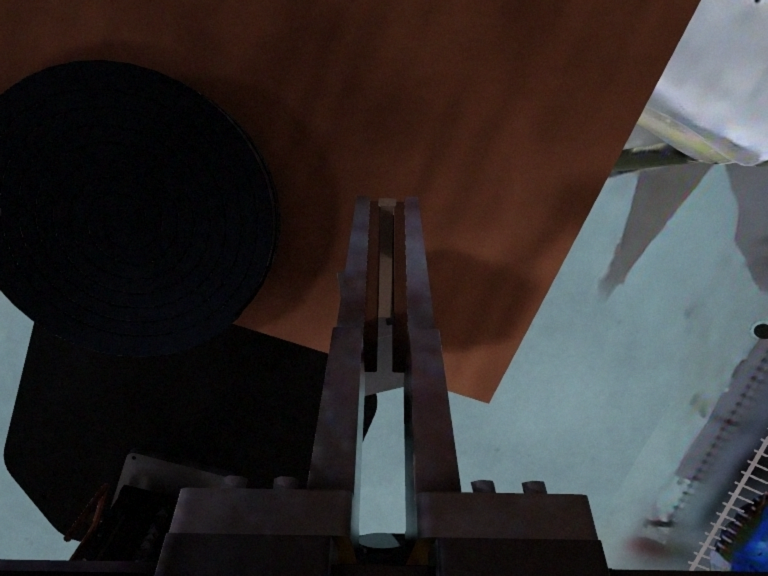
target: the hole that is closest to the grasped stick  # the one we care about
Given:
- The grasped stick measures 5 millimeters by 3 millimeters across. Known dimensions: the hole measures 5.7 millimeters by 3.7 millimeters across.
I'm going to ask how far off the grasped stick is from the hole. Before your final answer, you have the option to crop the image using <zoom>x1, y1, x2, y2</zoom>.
<zoom>320, 240, 420, 340</zoom>
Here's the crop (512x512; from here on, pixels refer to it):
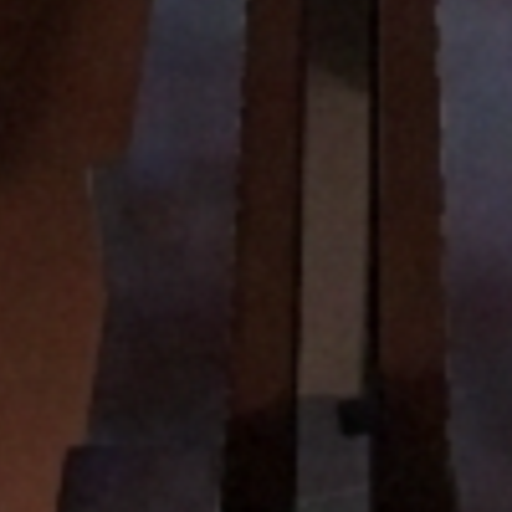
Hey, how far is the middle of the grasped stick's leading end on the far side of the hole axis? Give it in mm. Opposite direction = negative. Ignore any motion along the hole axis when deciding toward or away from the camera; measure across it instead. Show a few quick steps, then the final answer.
Leading end at [330, 379], hole at [375, 412]
Gap along the axis ≈ 2.2 mm
Pushed straight in, it lands at [333, 398]
Its miss has a component of 21.6 px farther from the camera
Scale that way ≈ 10.04 px/mm
Offset = 21.6 / 10.04 = 2.2 mm
Answer: 2.2
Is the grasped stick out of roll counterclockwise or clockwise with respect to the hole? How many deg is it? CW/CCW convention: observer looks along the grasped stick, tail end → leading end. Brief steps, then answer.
Across its leading end, its midline runs from [296, 377] to [363, 380]
Matched to the hole, that would run from [297, 384] to [362, 373]
So it's rolled about 13° clockwise
Answer: 13° clockwise
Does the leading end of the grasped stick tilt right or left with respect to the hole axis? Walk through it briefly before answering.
Leading end at [330, 379]
30 mm back along its center line: [336, 119]
If it were straight, that would be at [271, 75]
The difference has a component of 56.2 px right
At about 15.49 px/mm, that's 56.2 / 15.49 = 3.6 mm
Its tail end leans asin(3.6 / 30) = 7° that way, so its leading end points left
Answer: left
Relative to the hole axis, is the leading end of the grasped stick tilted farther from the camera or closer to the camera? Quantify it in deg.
9° farther
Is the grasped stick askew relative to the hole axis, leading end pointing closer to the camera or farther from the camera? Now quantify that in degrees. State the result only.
9° farther
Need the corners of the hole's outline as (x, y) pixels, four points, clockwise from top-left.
[333, 403], [407, 386], [418, 422], [343, 439]
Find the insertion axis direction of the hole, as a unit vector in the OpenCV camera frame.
[0.13, 0.70, 0.70]
